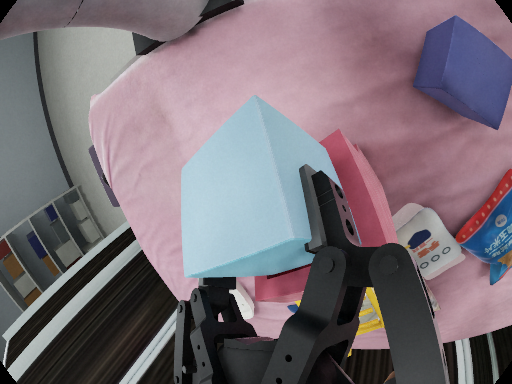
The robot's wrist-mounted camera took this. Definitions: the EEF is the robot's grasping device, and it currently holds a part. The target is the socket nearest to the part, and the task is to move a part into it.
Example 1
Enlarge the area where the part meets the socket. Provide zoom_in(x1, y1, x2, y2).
zoom_in(160, 30, 440, 310)
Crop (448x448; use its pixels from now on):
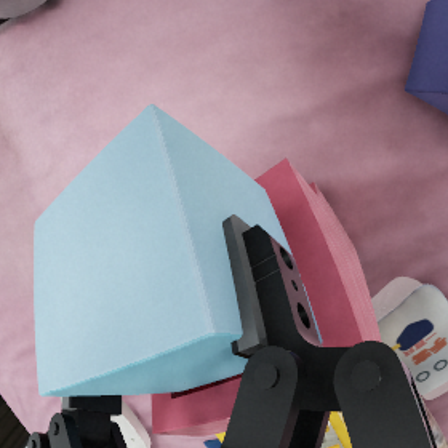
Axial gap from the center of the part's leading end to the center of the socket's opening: 7.4 mm
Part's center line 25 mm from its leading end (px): [187, 284]
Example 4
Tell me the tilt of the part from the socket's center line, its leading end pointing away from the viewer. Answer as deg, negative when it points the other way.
8
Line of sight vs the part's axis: 35°
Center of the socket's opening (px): [223, 303]
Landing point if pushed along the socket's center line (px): [233, 299]
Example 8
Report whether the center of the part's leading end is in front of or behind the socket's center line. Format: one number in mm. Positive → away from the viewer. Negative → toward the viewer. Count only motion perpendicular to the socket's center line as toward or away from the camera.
-4.4
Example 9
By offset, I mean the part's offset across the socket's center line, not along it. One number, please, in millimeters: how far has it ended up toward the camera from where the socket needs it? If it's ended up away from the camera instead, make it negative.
+4.4 mm
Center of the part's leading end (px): [223, 294]
